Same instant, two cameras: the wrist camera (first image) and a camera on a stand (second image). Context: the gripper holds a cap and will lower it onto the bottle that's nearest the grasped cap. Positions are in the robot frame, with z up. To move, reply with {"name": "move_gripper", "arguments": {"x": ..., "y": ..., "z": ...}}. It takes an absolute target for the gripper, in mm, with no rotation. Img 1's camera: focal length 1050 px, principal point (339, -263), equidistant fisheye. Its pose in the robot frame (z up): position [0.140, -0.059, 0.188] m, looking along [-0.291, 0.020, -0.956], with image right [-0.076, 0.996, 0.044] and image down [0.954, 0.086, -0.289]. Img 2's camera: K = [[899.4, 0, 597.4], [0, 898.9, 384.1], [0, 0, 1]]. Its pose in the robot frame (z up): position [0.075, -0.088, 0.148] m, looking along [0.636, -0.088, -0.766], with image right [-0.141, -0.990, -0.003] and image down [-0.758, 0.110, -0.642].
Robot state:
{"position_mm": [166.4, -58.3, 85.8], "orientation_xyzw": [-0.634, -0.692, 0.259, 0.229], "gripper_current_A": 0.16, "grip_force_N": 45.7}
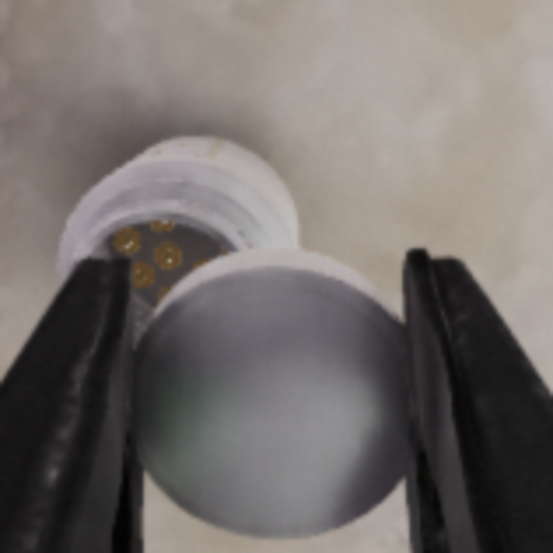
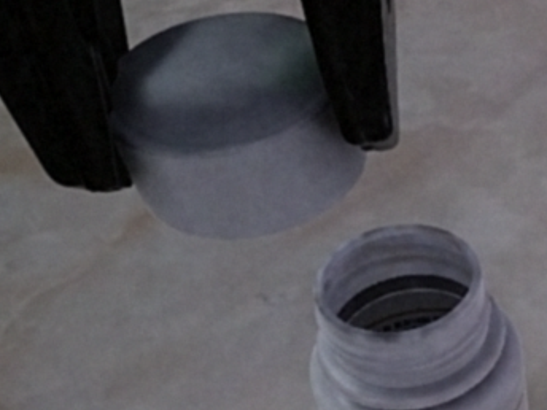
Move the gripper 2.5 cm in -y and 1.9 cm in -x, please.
{"name": "move_gripper", "arguments": {"x": 147.4, "y": -83.3, "z": 85.8}}

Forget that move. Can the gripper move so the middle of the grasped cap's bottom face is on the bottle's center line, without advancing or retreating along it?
{"name": "move_gripper", "arguments": {"x": 165.1, "y": -72.7, "z": 85.8}}
